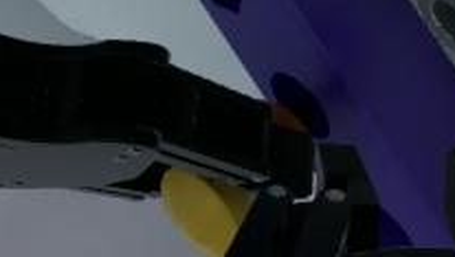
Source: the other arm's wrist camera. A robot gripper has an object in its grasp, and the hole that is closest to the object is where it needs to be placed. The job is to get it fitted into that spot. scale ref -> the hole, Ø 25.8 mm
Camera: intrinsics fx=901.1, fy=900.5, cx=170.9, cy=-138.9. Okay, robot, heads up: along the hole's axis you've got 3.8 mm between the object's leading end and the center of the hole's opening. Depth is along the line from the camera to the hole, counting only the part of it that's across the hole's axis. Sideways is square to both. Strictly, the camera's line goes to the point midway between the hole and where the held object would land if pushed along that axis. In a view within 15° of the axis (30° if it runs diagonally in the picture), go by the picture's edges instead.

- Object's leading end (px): [305, 111]
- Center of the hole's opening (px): [299, 105]
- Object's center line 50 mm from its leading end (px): [202, 211]
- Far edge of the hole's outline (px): [287, 116]
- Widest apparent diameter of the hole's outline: 83 px
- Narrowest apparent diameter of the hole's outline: 33 px
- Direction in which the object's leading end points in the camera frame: [0.67, -0.38, 0.64]
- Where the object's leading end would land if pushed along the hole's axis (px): [313, 104]
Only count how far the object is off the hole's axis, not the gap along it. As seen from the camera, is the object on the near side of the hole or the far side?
near
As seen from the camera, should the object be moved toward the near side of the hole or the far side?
far
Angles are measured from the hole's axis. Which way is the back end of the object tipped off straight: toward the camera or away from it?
The back end is tipped toward the camera.
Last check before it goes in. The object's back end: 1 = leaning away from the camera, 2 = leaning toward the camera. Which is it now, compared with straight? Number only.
2
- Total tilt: 13°
